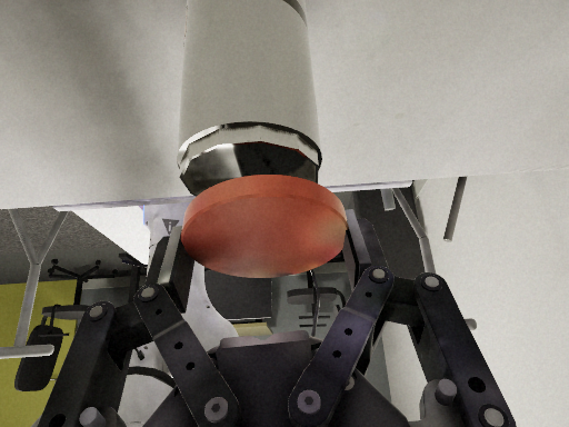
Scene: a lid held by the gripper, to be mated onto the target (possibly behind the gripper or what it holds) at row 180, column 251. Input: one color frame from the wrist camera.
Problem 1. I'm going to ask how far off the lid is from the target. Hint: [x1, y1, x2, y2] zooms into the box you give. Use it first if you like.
[120, 70, 380, 330]
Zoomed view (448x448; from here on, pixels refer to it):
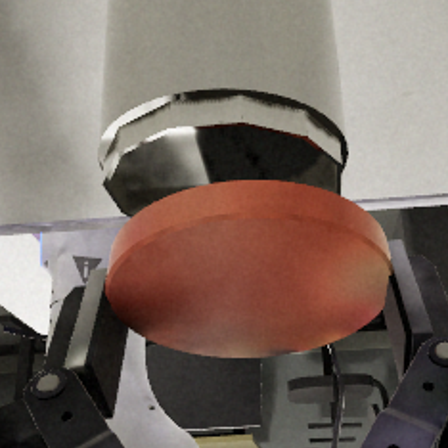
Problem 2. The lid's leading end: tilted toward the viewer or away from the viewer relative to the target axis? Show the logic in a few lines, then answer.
If it were straight, the lid would be seen about 69° from end-on
It's seen about 58° from end-on
Its rear end leans 69 - 58 = 11° toward the viewer, so its leading end points away from the viewer
=> away
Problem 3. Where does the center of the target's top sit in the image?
[225, 190]
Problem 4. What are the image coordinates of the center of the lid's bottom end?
[251, 267]
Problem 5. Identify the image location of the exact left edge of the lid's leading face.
[111, 271]
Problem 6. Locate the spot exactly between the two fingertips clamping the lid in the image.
[252, 256]
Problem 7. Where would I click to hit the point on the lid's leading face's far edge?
[251, 328]
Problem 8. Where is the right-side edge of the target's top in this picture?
[343, 186]
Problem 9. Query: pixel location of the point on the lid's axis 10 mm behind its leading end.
[252, 298]
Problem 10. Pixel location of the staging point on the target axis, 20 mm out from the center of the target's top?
[227, 253]
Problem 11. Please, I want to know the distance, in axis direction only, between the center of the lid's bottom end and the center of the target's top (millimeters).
24.4
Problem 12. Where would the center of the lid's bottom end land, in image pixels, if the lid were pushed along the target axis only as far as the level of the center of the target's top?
[247, 189]
